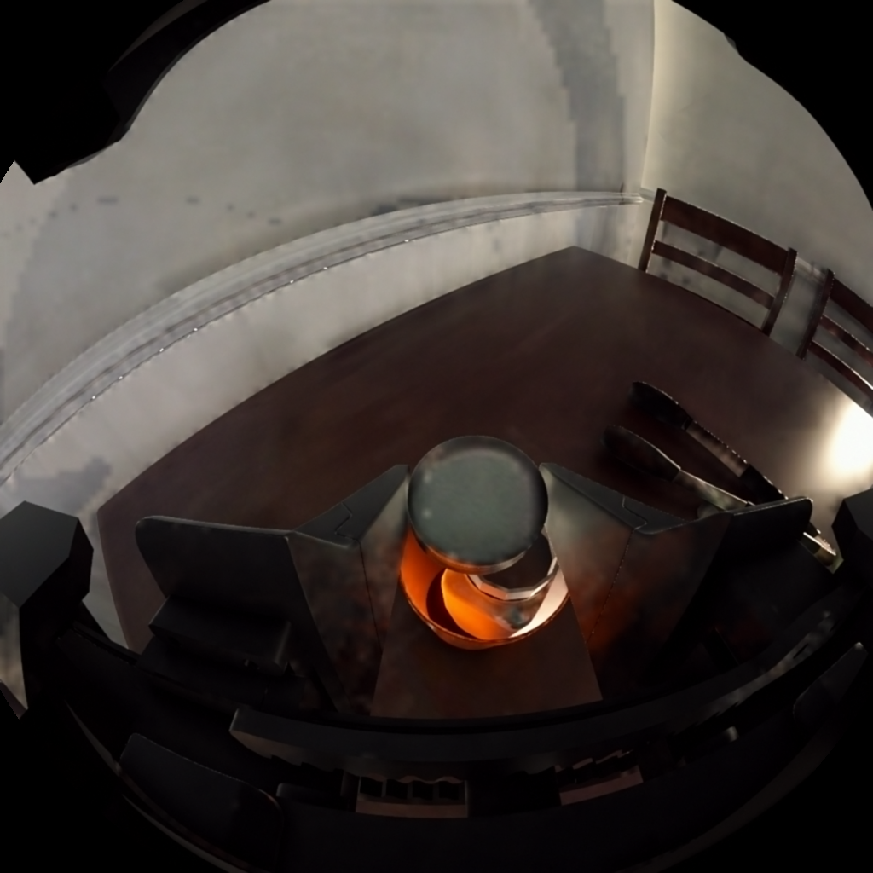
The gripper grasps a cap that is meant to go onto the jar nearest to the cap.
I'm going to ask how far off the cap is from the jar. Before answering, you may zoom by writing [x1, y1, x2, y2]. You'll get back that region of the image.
[280, 380, 610, 710]
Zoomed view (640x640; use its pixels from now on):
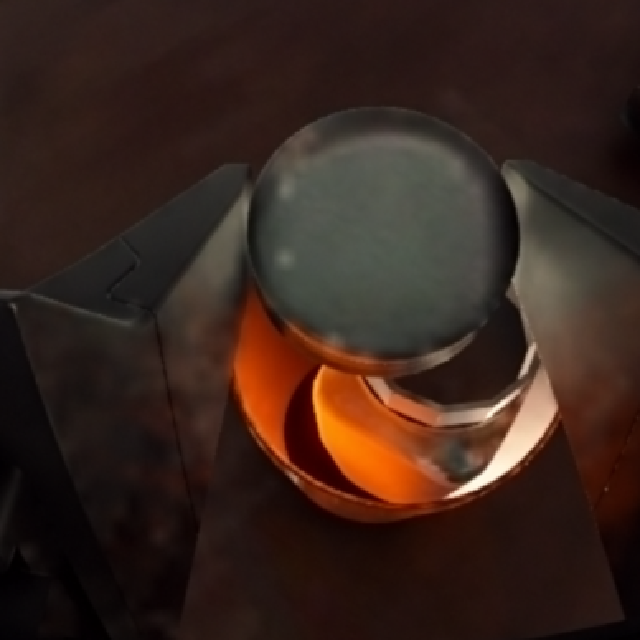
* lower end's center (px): (378,252)
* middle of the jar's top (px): (453,320)
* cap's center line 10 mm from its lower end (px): (384,228)
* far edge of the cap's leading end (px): (410,148)
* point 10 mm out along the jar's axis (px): (463,296)
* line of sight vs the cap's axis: 22°
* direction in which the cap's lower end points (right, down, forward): [0.00, 0.56, 0.83]
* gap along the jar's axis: 16.1 mm
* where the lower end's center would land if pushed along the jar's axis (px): (371,296)
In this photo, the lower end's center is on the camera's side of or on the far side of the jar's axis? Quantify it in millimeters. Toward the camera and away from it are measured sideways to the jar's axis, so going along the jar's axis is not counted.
far side, 0.5 mm
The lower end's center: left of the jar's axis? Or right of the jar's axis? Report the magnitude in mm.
left, 15.8 mm
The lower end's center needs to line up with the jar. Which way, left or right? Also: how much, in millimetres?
right, 15.8 mm
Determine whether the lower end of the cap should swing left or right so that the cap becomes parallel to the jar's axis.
right
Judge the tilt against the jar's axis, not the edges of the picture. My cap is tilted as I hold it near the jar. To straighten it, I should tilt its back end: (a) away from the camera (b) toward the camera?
a
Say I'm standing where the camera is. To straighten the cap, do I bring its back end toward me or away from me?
Away
